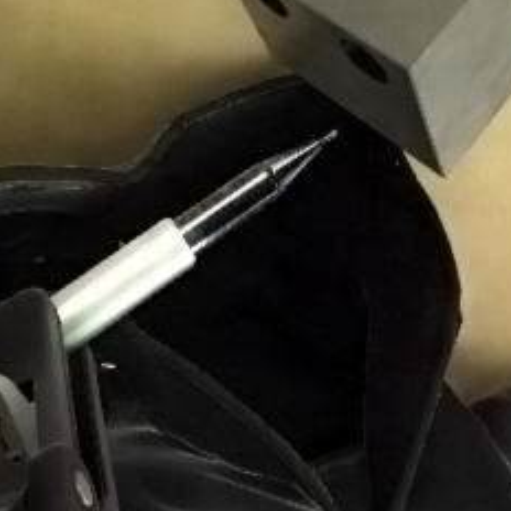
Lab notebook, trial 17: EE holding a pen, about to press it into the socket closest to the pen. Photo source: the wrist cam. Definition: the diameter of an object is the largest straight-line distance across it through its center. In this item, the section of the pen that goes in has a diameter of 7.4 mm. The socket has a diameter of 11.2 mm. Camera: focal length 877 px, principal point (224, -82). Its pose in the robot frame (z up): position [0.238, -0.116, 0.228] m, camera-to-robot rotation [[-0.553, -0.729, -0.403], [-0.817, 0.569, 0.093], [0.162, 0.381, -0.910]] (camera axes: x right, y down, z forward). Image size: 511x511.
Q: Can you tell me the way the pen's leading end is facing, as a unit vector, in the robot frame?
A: [-0.18, -0.94, -0.27]
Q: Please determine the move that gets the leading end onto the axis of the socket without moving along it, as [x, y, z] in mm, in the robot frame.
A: [0.4, 2.9, -6.4]
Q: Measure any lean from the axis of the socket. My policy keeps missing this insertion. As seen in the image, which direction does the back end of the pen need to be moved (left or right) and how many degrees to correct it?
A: Right, 13 degrees
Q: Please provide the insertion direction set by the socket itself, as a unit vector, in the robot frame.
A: [0.00, -0.91, -0.41]
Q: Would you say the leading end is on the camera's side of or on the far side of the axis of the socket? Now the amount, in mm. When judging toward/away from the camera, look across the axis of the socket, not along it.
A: 5.2 mm to the camera's side
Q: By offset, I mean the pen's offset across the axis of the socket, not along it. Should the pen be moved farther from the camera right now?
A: Yes
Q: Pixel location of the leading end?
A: (335, 131)
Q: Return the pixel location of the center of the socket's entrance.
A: (363, 61)
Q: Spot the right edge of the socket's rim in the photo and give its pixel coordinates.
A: (385, 80)
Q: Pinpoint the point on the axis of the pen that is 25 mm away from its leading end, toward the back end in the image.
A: (226, 209)
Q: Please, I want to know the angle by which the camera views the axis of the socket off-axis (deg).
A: 74
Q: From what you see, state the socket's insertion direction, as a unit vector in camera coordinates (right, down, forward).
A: [0.68, -0.68, 0.29]
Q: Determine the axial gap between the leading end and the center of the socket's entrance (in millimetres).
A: 15.6
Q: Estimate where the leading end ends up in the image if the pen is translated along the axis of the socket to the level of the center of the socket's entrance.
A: (387, 72)
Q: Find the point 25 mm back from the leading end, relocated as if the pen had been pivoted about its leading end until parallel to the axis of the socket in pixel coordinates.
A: (247, 234)
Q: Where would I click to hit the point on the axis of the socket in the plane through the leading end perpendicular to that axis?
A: (313, 118)
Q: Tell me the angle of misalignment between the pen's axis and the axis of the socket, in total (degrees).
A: 13
